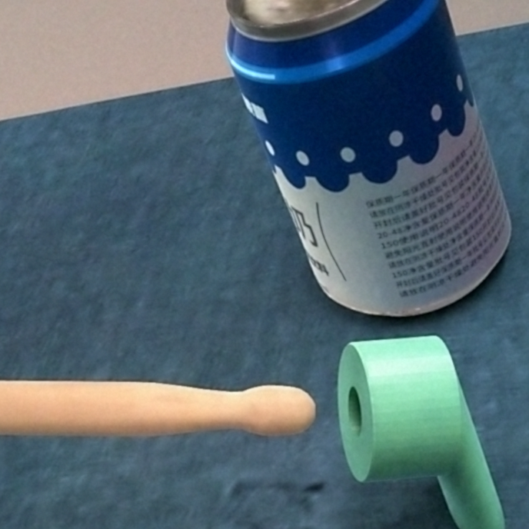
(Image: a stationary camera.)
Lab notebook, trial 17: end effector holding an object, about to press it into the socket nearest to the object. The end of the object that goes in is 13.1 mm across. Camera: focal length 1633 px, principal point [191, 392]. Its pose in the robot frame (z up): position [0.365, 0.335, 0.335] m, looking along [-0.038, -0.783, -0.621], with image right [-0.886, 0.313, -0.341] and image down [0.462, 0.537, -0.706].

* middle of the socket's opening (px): [354, 412]
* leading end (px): [315, 411]
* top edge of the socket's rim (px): [352, 386]
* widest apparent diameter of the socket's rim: 53 px
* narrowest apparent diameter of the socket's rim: 13 px
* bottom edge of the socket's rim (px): [357, 439]
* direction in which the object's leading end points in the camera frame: [0.99, 0.01, -0.12]
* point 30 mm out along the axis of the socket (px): [243, 422]
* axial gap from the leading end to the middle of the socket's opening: 11.2 mm
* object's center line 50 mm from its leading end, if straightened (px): [125, 427]
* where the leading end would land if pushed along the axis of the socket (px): [356, 407]
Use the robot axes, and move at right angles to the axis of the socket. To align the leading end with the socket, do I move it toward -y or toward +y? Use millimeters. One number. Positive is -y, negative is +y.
1.2
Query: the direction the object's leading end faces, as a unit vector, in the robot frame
[-0.87, 0.41, -0.27]
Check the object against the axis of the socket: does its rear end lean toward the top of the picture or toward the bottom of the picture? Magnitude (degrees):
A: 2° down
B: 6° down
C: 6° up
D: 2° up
C
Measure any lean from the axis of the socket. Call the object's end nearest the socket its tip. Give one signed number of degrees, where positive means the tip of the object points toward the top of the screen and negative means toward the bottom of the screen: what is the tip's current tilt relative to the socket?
-6
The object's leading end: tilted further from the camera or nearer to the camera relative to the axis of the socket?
nearer
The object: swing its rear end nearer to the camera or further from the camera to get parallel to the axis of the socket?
nearer
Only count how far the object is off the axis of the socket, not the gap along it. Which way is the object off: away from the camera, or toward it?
toward
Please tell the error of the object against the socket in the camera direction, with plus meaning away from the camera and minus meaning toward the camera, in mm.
-2.4 mm
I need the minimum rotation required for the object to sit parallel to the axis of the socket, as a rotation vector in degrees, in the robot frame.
[-6, -4, 14]
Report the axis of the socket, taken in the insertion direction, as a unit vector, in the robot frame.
[-0.92, 0.15, -0.37]
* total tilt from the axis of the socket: 16°
